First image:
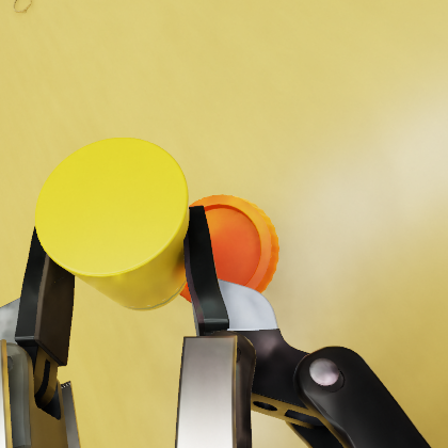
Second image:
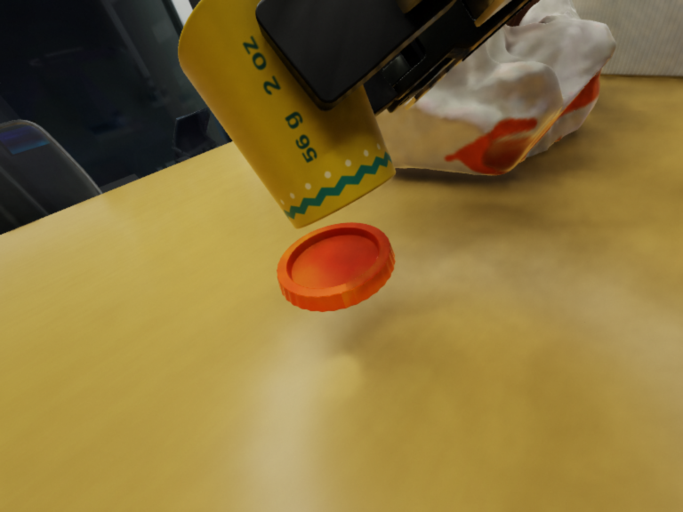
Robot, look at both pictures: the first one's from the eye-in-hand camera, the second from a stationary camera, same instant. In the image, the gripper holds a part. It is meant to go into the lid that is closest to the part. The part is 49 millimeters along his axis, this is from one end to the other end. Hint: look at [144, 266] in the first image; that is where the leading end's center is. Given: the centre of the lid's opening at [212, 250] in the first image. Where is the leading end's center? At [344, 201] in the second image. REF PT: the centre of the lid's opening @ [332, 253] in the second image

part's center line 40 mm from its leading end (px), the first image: [116, 216]
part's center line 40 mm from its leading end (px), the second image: [273, 69]
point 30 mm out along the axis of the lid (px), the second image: [310, 186]
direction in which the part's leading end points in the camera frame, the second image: [0.48, 0.84, 0.24]
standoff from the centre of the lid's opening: 28 mm
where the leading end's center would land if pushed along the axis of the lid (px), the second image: [362, 269]
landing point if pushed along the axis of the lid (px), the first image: [180, 274]
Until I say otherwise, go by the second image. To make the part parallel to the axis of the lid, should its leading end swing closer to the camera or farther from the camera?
farther
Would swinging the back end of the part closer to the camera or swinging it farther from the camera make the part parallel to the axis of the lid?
closer
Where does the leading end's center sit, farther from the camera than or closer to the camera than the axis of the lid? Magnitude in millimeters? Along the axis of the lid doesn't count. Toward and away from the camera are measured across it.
closer, 15 mm
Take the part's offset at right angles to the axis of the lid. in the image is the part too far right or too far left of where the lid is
too far right
